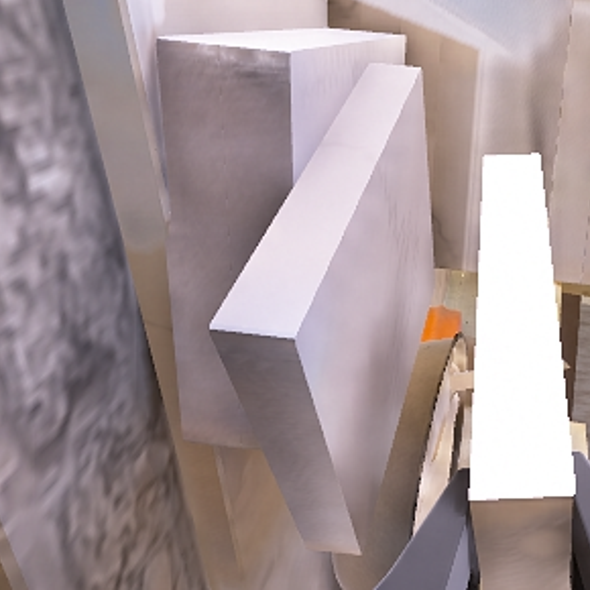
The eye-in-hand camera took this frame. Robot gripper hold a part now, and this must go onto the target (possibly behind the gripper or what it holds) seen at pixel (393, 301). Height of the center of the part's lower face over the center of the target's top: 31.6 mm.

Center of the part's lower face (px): (492, 415)
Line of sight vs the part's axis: 87°
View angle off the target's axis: 78°
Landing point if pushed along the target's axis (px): (369, 400)
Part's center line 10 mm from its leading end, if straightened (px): (532, 420)

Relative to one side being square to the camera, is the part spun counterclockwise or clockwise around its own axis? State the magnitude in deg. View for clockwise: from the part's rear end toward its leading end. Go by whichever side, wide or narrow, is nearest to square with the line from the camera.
35° clockwise

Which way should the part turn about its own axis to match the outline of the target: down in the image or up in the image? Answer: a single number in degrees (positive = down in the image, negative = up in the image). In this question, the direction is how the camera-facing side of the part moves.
6

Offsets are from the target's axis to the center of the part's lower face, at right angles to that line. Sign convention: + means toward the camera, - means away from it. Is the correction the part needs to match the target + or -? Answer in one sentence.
The correction is -.

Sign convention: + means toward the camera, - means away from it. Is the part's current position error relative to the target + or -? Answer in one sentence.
The error is +.

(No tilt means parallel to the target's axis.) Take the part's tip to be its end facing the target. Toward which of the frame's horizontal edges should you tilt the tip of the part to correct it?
Toward the top edge

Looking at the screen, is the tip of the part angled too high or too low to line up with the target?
Too low
